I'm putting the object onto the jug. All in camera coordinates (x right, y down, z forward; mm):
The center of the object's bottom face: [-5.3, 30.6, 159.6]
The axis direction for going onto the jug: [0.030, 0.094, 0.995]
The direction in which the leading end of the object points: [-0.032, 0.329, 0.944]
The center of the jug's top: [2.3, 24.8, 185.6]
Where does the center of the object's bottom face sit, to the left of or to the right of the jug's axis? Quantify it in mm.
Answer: 6.8 mm left

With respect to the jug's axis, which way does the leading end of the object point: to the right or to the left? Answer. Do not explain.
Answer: left

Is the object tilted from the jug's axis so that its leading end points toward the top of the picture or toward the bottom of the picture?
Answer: down

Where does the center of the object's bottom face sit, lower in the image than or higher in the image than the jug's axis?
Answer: lower
